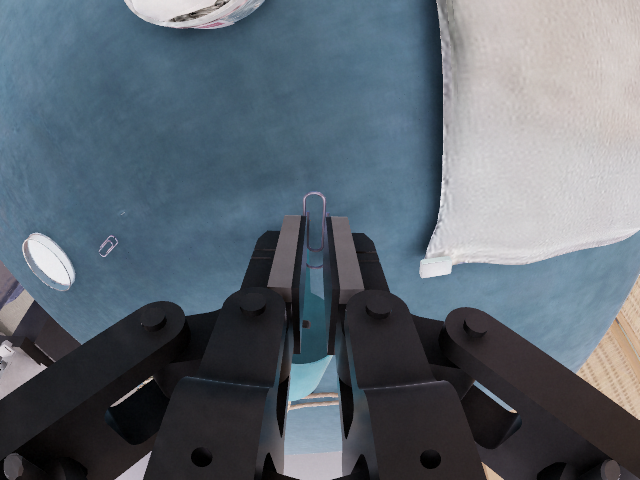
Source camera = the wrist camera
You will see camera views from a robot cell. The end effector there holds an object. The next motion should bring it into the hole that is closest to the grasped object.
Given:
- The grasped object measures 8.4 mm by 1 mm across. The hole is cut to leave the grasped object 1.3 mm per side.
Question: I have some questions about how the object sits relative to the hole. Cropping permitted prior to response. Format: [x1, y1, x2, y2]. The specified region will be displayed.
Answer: [240, 150, 430, 340]
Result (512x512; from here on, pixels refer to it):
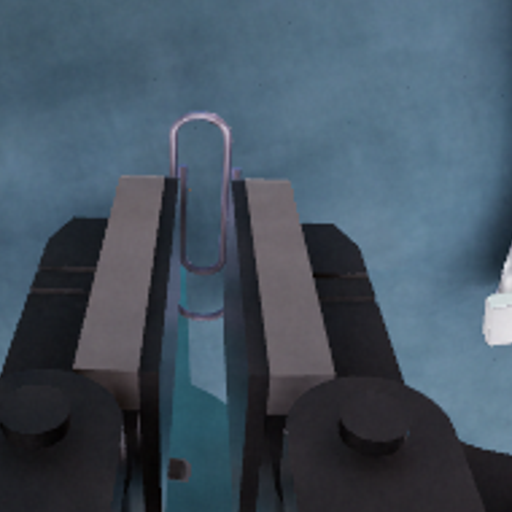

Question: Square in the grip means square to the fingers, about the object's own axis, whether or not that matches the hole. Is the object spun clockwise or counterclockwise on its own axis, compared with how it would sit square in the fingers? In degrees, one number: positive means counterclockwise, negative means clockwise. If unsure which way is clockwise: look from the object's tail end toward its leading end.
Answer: -6

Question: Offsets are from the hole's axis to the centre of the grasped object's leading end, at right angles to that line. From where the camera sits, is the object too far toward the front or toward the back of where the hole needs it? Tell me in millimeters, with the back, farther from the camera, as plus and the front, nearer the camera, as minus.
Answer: +6 mm

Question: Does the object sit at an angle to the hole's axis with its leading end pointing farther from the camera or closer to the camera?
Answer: Closer
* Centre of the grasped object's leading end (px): [200, 320]
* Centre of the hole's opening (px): [149, 465]
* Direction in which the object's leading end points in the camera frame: [-0.03, 0.86, 0.50]
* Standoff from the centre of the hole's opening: 25 mm
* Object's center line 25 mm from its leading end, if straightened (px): [246, 157]
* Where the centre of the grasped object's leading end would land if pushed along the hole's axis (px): [167, 439]
